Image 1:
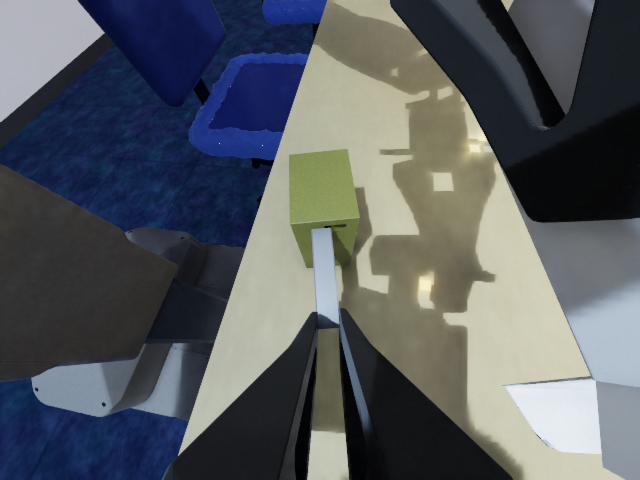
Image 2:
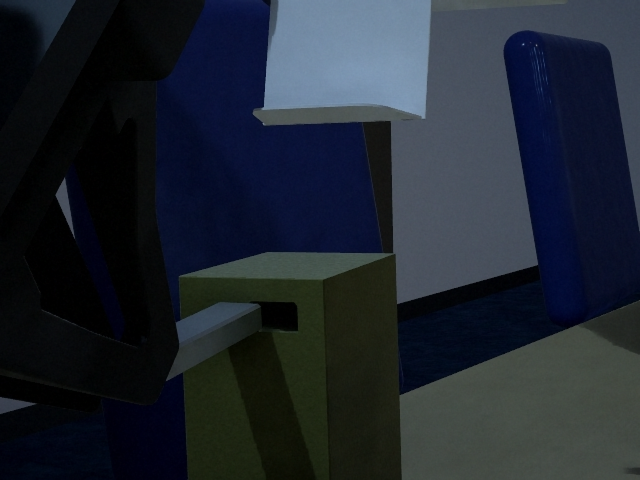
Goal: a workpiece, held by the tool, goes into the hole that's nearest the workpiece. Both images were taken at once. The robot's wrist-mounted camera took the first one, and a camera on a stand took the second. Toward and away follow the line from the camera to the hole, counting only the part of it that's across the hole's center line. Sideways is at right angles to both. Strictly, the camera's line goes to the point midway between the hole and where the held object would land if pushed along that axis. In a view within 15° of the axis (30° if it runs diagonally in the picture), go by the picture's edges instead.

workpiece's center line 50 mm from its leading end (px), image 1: (328, 322)
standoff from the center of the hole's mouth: 1.0 mm
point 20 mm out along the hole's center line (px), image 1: (339, 260)
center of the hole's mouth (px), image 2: (272, 317)
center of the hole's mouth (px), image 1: (335, 228)

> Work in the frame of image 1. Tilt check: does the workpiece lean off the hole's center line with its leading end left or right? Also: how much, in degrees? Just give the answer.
0°

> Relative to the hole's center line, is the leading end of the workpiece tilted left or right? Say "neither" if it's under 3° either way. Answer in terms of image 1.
neither
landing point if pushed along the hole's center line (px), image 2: (241, 314)

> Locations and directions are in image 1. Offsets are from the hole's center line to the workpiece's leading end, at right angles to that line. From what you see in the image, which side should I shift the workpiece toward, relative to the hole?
The right

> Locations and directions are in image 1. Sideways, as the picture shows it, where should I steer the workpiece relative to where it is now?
Further right
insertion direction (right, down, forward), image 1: [-0.07, -0.90, 0.43]

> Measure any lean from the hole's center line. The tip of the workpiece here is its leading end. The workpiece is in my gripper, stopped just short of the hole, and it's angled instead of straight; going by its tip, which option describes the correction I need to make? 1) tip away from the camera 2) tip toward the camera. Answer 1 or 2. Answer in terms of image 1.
1

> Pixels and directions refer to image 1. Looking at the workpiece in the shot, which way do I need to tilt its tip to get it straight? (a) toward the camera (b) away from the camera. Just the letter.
b

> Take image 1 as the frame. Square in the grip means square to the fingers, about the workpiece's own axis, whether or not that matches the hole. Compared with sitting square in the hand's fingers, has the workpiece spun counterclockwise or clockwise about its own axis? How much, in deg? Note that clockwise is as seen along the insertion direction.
counterclockwise, 1°
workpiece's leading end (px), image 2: (239, 315)
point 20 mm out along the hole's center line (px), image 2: (235, 331)
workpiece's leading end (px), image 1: (321, 230)
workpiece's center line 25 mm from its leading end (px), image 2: (189, 340)
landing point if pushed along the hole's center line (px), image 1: (321, 229)
